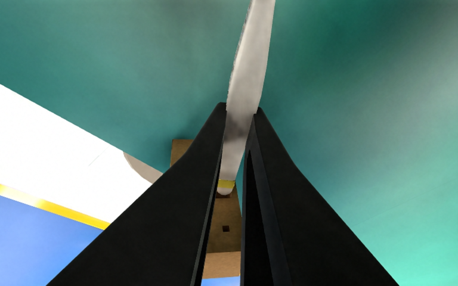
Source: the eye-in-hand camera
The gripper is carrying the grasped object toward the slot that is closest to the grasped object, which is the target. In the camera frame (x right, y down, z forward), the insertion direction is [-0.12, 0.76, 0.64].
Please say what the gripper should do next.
Swing the grasped object's rear end 15.3° to the far side, pivoting on its leading end. Twist it 8.7° counterclockwise, as seen from its rear end. Move the grasped object 1 mm left. Then slide it straight in.
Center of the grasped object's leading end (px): (223, 193)
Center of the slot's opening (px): (221, 194)
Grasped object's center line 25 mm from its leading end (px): (227, 172)
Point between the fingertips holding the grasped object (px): (237, 116)
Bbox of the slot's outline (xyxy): [211, 191, 232, 198]
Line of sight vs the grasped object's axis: 23.0°
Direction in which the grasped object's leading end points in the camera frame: [-0.09, 0.56, 0.82]
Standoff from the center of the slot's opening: 1 mm
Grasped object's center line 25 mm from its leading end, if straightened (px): (229, 161)
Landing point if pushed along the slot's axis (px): (223, 194)
